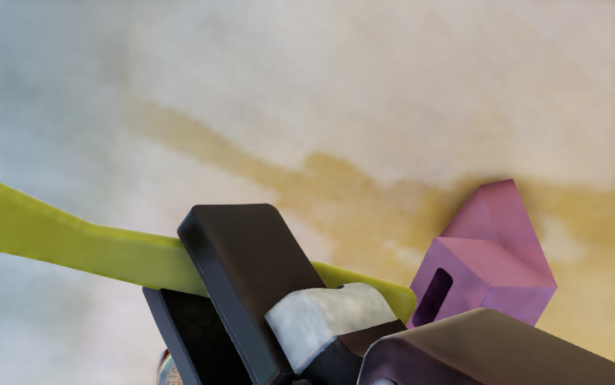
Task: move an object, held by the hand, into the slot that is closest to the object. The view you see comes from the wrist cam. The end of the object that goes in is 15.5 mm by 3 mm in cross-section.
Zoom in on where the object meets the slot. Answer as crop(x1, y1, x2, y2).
crop(350, 205, 530, 385)
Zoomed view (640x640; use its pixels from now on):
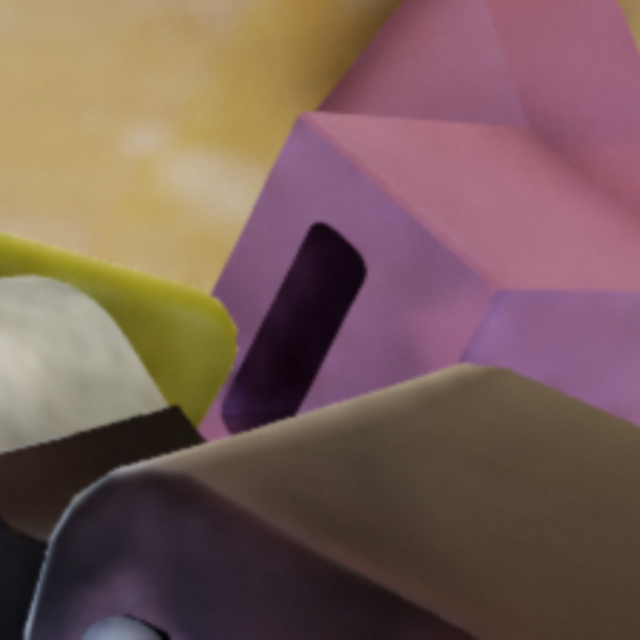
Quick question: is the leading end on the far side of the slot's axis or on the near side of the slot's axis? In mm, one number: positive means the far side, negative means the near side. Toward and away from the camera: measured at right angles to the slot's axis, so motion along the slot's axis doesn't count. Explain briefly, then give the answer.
Leading end at (209, 391), slot at (291, 343)
Gap along the axis ≈ 10.8 mm
Pushed straight in, it lands at (317, 388)
Its miss has a component of 23.3 px to the near side
Scale that way ≈ 9.98 px/mm
Offset = 23.3 / 9.98 = 2.3 mm
So: -2.3
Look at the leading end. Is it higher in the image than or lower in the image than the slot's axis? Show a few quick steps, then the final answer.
Leading end at (209, 391), slot at (291, 343)
Gap along the axis ≈ 10.8 mm
Pushed straight in, it lands at (317, 388)
Its miss has a component of 45.4 px toward the bottom of the picture
Scale that way ≈ 13.9 px/mm
Offset = 45.4 / 13.9 = 3.3 mm
So: Lower
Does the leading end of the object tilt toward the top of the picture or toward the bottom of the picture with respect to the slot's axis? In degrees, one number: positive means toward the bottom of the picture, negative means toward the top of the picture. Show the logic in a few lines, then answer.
Leading end at (209, 391)
10 mm back along its center line: (98, 366)
If it were straight, that would be at (100, 395)
The difference has a component of 28.4 px toward the top of the picture
At about 15.13 px/mm, that's 28.4 / 15.13 = 1.9 mm
Its back end leans asin(1.9 / 10) = 11° that way, so its leading end points toward the bottom of the picture
So: 11
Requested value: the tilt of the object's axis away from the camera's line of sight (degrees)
49
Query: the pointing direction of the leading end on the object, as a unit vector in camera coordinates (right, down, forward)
[0.84, 0.27, 0.47]
